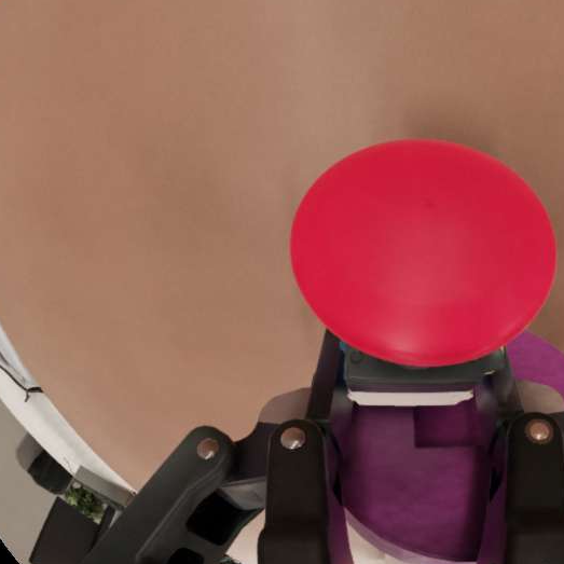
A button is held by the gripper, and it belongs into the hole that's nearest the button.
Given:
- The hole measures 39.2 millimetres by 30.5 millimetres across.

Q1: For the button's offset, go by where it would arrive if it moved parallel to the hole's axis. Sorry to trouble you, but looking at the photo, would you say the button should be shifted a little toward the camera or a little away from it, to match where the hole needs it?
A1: toward

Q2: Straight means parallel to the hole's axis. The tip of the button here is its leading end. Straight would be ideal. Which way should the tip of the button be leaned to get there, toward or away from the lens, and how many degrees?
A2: Toward the lens, 27.7°

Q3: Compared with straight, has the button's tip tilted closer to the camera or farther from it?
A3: Farther from the camera.

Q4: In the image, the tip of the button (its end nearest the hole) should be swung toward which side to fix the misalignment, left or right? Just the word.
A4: right

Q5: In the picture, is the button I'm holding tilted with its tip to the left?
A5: Yes

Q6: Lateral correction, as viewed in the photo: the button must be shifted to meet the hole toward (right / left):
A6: Right
